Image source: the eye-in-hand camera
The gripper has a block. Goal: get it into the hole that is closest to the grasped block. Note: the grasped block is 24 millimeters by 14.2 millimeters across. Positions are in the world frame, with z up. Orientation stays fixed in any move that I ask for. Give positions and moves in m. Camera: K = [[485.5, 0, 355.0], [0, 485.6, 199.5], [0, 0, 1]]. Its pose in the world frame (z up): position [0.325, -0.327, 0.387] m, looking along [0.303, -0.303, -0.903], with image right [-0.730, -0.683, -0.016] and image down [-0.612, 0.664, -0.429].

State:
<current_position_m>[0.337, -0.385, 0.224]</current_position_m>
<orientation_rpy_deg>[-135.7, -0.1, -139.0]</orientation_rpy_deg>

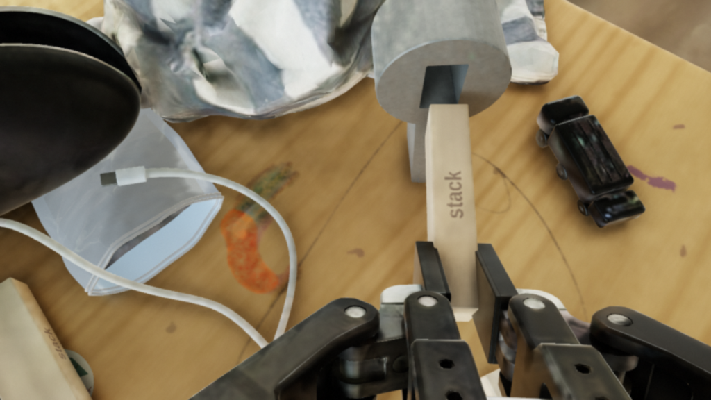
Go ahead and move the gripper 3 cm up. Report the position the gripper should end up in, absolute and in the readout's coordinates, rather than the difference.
[0.337, -0.385, 0.254]

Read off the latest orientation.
[-135.7, -0.1, -139.0]
